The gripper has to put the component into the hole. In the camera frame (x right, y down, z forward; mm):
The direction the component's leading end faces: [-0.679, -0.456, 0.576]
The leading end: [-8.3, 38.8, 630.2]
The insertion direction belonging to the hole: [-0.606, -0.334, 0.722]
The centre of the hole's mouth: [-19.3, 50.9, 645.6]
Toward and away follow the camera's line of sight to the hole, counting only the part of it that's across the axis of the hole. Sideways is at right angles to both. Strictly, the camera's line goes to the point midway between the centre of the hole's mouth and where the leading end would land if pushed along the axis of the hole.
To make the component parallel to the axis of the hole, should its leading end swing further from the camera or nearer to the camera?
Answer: Further

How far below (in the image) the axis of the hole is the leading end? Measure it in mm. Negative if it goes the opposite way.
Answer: -15.0

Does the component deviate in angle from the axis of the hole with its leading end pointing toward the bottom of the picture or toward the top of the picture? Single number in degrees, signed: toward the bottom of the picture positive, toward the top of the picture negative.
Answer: -3

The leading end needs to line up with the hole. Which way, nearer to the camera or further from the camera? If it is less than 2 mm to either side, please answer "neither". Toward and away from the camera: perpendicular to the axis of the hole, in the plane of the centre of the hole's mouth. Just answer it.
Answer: Further
